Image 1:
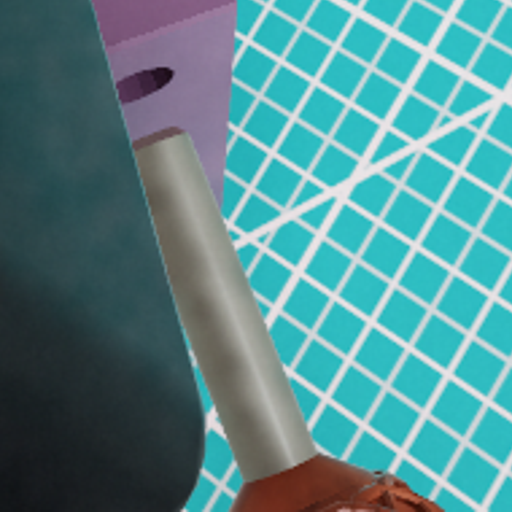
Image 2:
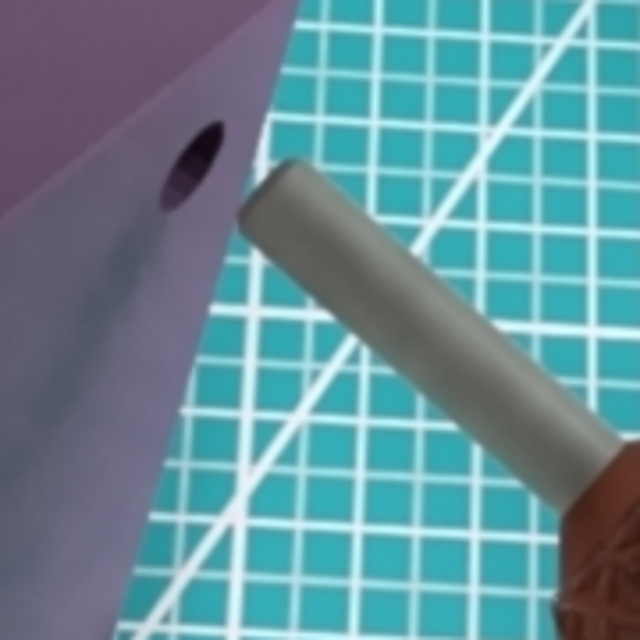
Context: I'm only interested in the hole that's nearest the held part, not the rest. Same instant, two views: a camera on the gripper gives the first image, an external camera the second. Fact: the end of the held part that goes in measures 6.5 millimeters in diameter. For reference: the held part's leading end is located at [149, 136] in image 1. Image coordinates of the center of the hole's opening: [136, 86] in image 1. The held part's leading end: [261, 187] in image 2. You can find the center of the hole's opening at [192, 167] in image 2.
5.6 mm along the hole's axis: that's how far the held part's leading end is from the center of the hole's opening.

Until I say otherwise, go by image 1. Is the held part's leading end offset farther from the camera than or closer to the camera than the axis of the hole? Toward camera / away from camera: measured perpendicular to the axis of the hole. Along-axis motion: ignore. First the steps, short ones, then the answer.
Image 1: leading end at [149, 136], hole at [136, 86]
Image 2: leading end at [261, 187], hole at [192, 167]
Let g be the gap along the axis, d the offset away from image 1's camera, and s the offset to the right in image 1
s ≈ -0.6 mm
In image 1 it looks 4.4 mm out along the axis: 0.95 g + 0.31 d = 4.4
In image 2 it looks -1.4 mm across the axis (down is positive): 0.6 d - 0.8 s = -1.4
Solving: g = 5.7 mm, d = -3.1 mm
Answer: closer
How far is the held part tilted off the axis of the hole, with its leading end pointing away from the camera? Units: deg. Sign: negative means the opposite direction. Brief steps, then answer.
If it were straight, the held part would be seen about 73° from end-on
It's seen about 86° from end-on
Its rear end leans 86 - 73 = 13° farther from the camera, so its leading end points closer to the camera
Answer: -13
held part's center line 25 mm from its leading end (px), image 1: [263, 424]
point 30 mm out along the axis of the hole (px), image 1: [269, 417]
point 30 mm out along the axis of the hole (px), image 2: [564, 416]
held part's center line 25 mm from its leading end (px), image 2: [552, 442]
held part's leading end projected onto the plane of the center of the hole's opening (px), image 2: [192, 141]
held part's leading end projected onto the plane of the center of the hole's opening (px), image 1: [125, 78]
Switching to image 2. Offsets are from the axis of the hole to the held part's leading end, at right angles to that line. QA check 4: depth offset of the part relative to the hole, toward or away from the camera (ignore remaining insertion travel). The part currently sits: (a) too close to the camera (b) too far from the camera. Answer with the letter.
a
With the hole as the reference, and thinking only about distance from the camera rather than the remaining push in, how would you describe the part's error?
Closer to the camera than the target
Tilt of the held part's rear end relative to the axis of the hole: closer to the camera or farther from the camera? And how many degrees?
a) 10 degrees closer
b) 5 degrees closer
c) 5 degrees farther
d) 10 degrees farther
d
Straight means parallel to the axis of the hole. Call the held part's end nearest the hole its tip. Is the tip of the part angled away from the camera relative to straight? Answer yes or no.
no
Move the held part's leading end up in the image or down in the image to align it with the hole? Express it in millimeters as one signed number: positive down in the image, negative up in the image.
1.4
